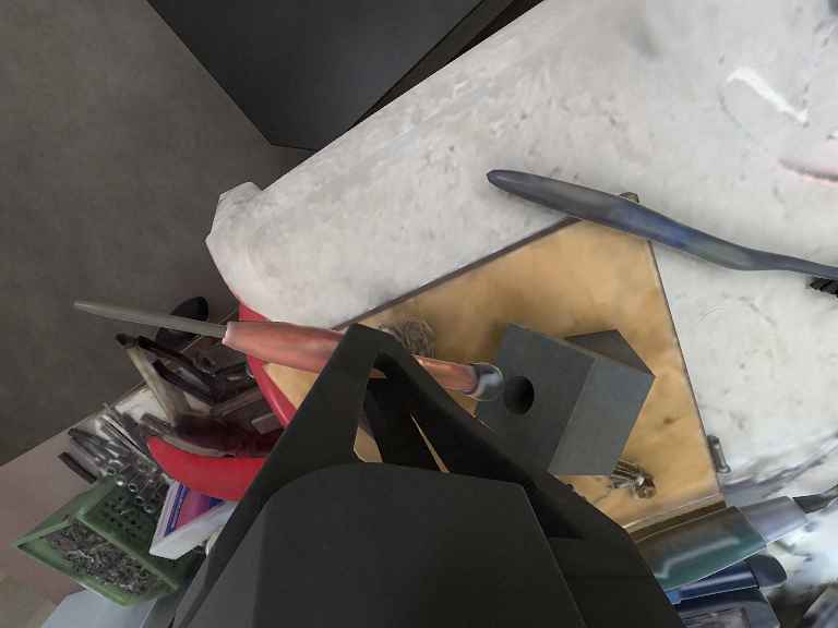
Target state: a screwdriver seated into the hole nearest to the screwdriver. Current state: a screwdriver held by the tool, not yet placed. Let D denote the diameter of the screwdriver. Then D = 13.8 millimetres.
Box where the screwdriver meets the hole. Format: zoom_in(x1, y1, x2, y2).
zoom_in(410, 320, 560, 470)
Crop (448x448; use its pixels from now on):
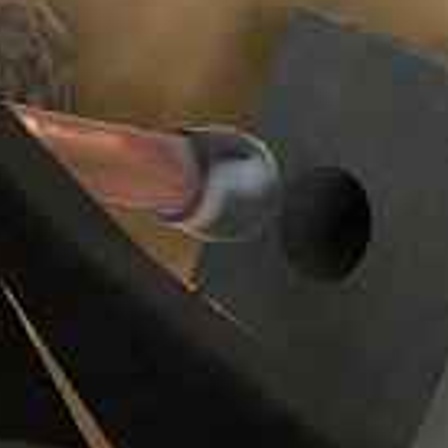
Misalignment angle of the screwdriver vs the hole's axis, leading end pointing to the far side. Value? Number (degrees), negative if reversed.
-1.1
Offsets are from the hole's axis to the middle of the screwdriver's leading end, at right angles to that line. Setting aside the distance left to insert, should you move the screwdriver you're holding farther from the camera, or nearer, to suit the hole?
Nearer
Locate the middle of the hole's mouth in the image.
(323, 223)
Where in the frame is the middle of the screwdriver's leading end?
(250, 189)
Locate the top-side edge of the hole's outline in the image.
(331, 165)
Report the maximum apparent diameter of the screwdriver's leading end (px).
96
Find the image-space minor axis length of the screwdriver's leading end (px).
69
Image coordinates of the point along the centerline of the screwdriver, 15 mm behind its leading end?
(159, 172)
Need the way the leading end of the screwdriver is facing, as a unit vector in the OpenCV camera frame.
[0.82, 0.23, 0.53]
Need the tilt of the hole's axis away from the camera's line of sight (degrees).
40.2
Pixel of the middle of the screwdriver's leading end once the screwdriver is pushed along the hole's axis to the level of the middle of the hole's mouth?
(301, 199)
